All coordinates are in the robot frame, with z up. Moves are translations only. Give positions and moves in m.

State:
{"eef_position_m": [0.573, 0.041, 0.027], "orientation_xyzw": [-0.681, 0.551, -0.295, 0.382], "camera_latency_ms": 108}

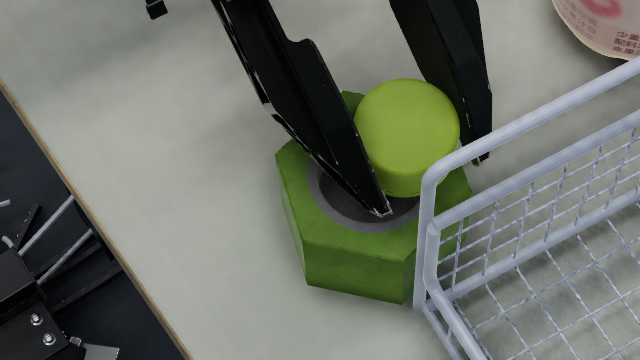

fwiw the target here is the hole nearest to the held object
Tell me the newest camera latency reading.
108 ms
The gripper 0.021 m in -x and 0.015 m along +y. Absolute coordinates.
[0.552, 0.056, 0.027]
